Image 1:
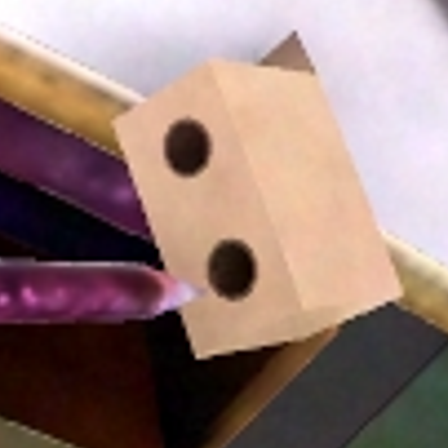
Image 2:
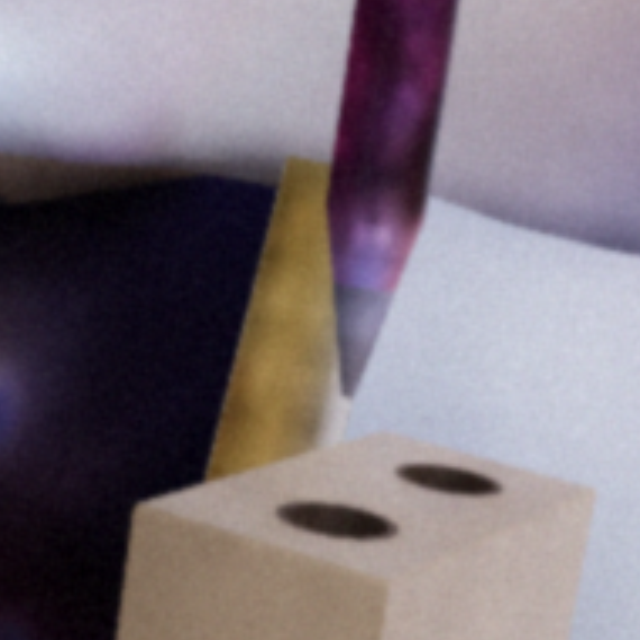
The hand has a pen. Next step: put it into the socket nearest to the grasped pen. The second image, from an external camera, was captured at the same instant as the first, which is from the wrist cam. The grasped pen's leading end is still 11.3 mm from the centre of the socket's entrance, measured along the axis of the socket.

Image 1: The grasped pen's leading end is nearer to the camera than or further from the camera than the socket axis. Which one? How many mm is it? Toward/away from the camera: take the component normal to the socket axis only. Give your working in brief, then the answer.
Image 1: leading end at (204, 292), socket at (231, 269)
Image 2: leading end at (347, 397), socket at (337, 520)
Let g be the gap along the axis, d the offset away from image 1's camera, and s the offset downward in image 1
s ≈ 3.2 mm
In image 1 it looks 4.6 mm out along the axis: 0.55 g + 0.83 d - 0.01 s = 4.6
In image 2 it looks 9.9 mm out along the axis: 0.96 g + 0.18 d - 0.2 s = 9.9
Solving: g = 11.3 mm, d = -1.9 mm
So: 1.9 mm nearer

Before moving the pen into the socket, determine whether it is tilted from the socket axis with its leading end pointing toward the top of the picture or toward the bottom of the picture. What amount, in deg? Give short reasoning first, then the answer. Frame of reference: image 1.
Leading end at (204, 292)
30 mm back along its center line: (69, 291)
If it were straight, that would be at (82, 306)
The difference has a component of 15.8 px toward the top of the picture
At about 7.17 px/mm, that's 15.8 / 7.17 = 2.2 mm
Its back end leans asin(2.2 / 30) = 4° that way, so its leading end points toward the bottom of the picture
So: 4° down

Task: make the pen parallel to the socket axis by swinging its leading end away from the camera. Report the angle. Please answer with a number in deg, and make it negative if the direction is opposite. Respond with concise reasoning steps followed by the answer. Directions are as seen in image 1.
If it were straight, the pen would be seen about 35° from end-on
It's seen about 39° from end-on
Its back end leans 39 - 35 = 4° further from the camera, so its leading end points nearer to the camera
So: 4
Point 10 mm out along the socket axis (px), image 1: (197, 272)
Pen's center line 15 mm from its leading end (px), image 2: (375, 211)
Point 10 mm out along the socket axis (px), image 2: (355, 405)
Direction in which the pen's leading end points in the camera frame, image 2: [-0.15, 0.98, 0.13]
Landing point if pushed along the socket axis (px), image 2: (326, 531)
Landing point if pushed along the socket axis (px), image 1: (243, 288)

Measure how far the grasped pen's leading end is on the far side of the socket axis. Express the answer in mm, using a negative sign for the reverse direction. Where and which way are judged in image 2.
-3.7
